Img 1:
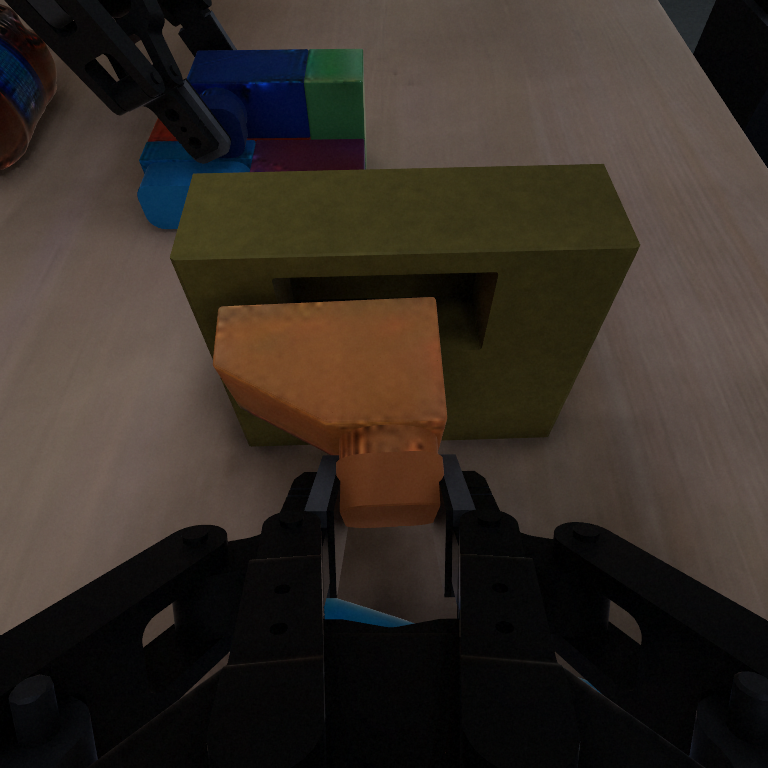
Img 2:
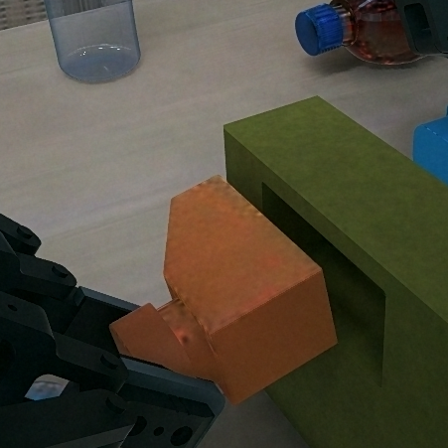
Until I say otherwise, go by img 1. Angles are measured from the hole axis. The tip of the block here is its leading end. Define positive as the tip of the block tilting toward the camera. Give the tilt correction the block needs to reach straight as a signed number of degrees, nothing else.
-10.3

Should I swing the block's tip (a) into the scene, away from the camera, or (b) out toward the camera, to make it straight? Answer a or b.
a

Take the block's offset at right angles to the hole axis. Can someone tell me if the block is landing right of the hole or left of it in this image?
It's landing left of it.

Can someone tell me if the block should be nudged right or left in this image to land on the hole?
It should be nudged right.
